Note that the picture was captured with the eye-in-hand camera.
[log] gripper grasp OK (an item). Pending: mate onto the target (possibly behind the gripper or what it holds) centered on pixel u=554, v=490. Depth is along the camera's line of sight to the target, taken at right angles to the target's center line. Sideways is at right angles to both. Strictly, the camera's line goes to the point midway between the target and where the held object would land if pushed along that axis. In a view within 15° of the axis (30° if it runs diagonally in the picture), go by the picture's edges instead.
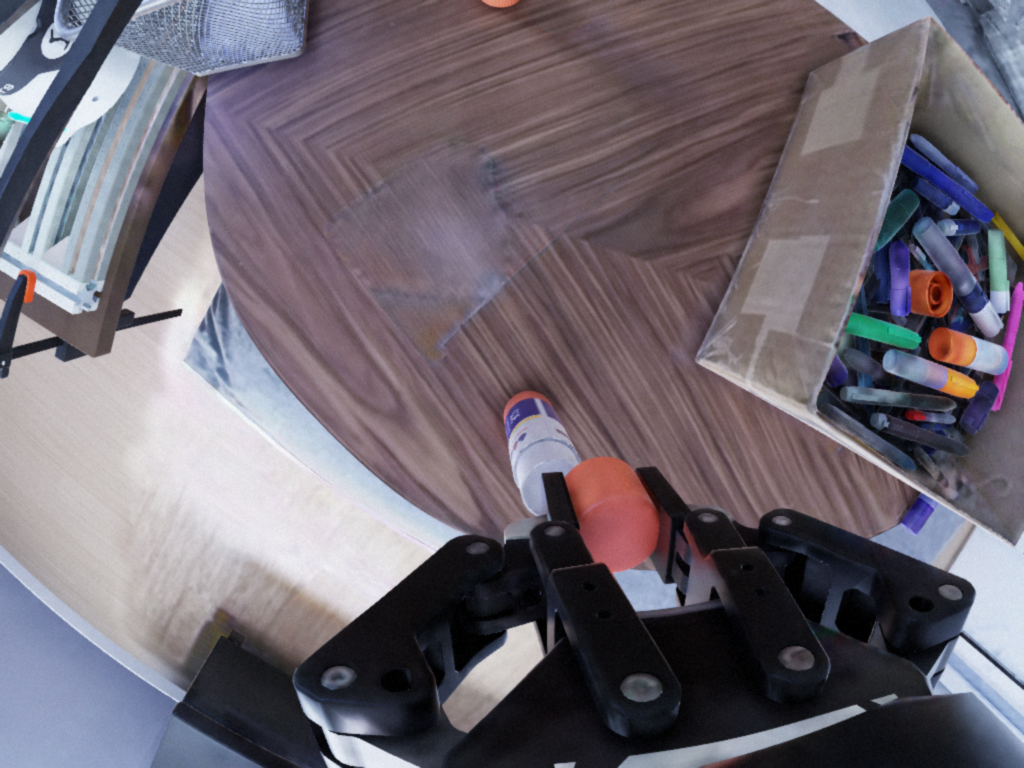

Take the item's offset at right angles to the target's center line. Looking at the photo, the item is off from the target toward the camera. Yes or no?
Yes
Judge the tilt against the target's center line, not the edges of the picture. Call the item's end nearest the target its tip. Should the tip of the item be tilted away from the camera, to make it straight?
Yes
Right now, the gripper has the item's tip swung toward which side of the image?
Right
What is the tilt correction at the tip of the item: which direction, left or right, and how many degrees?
Left, 2°
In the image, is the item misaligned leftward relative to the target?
No
